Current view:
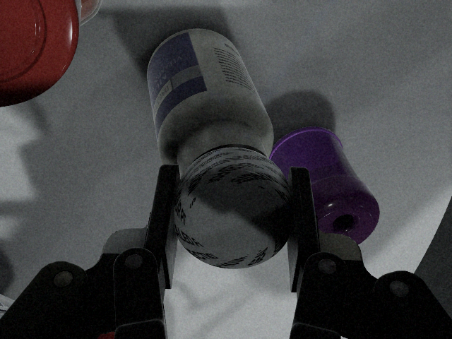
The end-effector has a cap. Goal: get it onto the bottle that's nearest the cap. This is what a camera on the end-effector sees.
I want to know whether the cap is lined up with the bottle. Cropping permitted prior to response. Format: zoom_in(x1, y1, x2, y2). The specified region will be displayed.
zoom_in(140, 100, 300, 260)
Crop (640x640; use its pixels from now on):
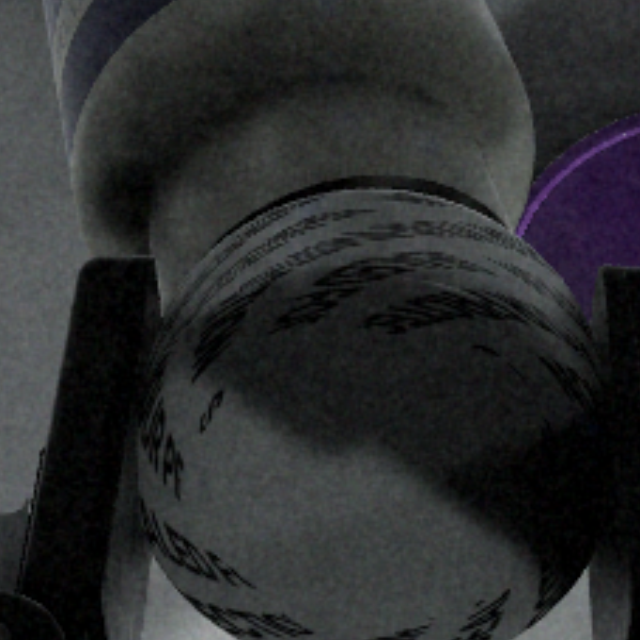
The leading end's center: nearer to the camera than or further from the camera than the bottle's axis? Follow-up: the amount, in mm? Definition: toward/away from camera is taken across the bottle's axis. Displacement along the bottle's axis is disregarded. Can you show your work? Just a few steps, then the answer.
Leading end at (374, 385), bottle at (352, 322)
Gap along the axis ≈ 8.3 mm
Pushed straight on, it lands at (355, 323)
Its miss has a component of 2.5 px further from the camera
Scale that way ≈ 8.0 px/mm
Offset = 2.5 / 8.0 = 0.3 mm
So: 0.3 mm further
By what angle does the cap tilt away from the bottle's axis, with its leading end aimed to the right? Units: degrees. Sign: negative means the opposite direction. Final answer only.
10
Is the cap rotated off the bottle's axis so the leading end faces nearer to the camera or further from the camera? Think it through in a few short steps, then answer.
Leading end at (374, 385)
10 mm back along its center line: (372, 444)
If it were straight, that would be at (399, 465)
The difference has a component of 23.0 px nearer to the camera
At about 8.15 px/mm, that's 23.0 / 8.15 = 2.8 mm
Its rear end leans asin(2.8 / 10) = 16° that way, so its leading end points further from the camera
So: Further
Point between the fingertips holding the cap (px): (376, 325)
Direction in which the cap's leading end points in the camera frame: [0.04, -0.45, 0.89]
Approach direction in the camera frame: [-0.20, -0.64, 0.75]
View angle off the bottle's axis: 43°
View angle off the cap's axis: 30°
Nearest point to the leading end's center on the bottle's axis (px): (371, 383)
